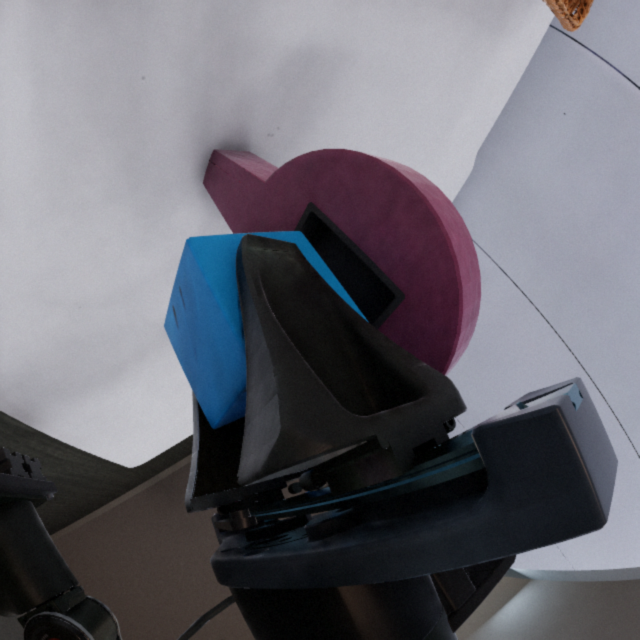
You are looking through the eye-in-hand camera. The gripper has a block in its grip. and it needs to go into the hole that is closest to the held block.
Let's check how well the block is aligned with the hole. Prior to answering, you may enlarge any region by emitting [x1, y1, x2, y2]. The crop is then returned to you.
[190, 170, 490, 470]
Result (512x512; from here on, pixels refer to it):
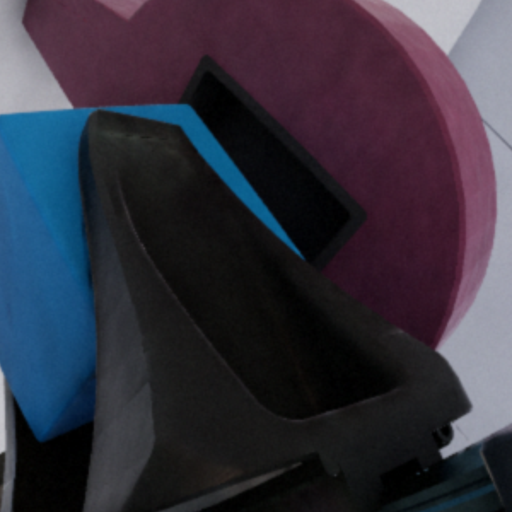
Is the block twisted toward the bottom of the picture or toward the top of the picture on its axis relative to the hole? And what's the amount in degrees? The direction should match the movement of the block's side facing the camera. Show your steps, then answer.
Across its leading end, its midline runs from (147, 171) to (249, 326)
Matched to the hole, that would run from (144, 176) to (253, 322)
So it's rolled about 4° toward the bottom of the picture
So: Down, 4°
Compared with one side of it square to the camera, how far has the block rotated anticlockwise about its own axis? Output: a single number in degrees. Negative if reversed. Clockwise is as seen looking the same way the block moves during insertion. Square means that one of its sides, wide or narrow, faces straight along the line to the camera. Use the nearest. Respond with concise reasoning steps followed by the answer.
Across its leading end, its midline runs from (147, 171) to (249, 326)
Square to the camera, that would run from (170, 149) to (220, 339)
So it's rolled about 27° anticlockwise
So: 27
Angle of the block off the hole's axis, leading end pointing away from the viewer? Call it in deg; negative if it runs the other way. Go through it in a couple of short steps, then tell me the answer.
Leading end at (195, 244)
50 mm back along its center line: (11, 293)
If it were straight, that would be at (19, 310)
The difference has a component of 2.5 px away from the viewer
At about 2.02 px/mm, that's 2.5 / 2.02 = 1.2 mm
Its tail end leans asin(1.2 / 50) = 1° that way, so its leading end points toward the viewer
So: -1
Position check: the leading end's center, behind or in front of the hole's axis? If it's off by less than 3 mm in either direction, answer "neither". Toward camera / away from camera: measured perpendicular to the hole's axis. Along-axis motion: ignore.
neither
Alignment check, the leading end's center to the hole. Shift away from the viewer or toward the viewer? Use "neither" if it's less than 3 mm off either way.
neither
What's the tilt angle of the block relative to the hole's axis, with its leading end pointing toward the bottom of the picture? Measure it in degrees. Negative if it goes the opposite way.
4
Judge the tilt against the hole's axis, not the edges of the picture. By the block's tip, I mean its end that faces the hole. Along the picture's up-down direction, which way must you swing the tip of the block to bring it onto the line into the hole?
Upward
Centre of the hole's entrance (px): (224, 212)
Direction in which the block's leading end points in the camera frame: [0.69, -0.21, 0.69]
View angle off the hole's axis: 43°
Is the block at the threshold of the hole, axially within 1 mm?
No
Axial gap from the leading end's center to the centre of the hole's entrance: 11.3 mm
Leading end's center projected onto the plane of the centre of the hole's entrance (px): (224, 233)
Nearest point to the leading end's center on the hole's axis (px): (194, 222)
